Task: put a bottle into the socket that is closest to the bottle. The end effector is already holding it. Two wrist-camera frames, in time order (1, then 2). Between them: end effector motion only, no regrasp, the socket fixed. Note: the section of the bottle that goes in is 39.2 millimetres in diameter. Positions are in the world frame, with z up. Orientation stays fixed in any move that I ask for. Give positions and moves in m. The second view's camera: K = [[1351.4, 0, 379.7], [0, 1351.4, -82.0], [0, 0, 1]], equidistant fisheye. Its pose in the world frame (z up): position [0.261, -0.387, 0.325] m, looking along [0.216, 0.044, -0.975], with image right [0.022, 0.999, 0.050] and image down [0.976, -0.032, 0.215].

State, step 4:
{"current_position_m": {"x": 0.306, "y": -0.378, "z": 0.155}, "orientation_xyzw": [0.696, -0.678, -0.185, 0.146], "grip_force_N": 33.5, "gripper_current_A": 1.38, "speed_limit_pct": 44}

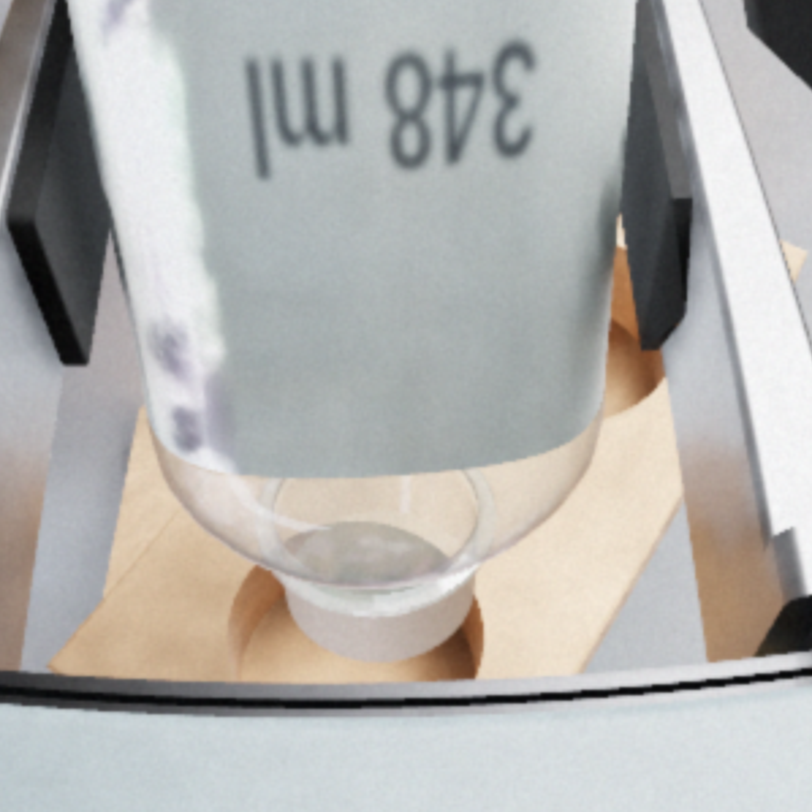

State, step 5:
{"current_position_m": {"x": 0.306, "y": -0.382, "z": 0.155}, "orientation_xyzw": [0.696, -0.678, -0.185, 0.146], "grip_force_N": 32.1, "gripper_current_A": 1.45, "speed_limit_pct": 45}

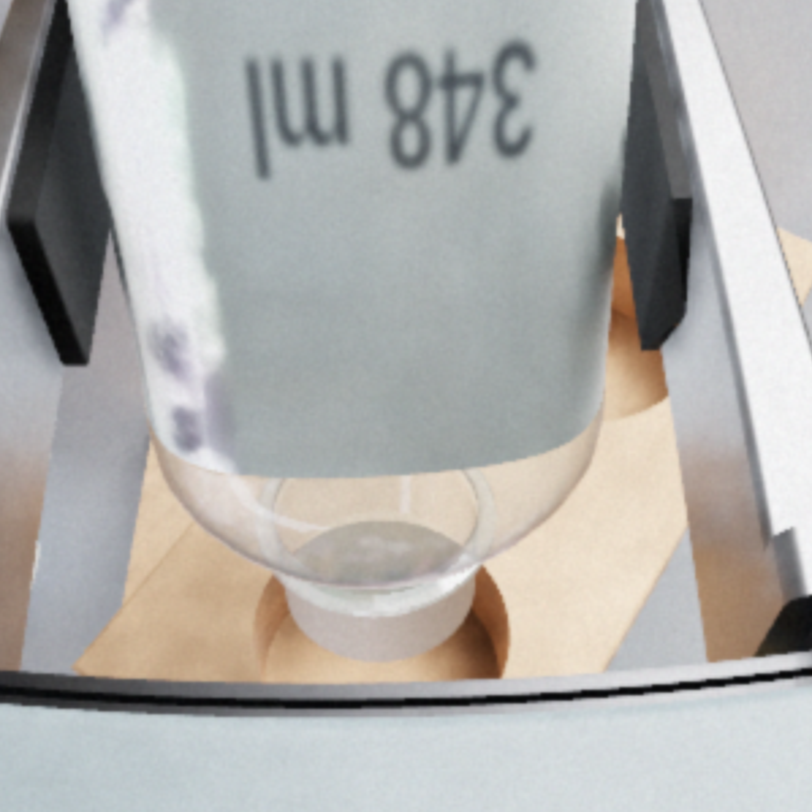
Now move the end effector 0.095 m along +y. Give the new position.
{"x": 0.306, "y": -0.287, "z": 0.155}
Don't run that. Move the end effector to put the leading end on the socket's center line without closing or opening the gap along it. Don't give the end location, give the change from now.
{"x": 0.004, "y": 0.000, "z": 0.007}
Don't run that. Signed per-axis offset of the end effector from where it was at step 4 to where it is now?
{"x": 0.000, "y": -0.004, "z": 0.000}
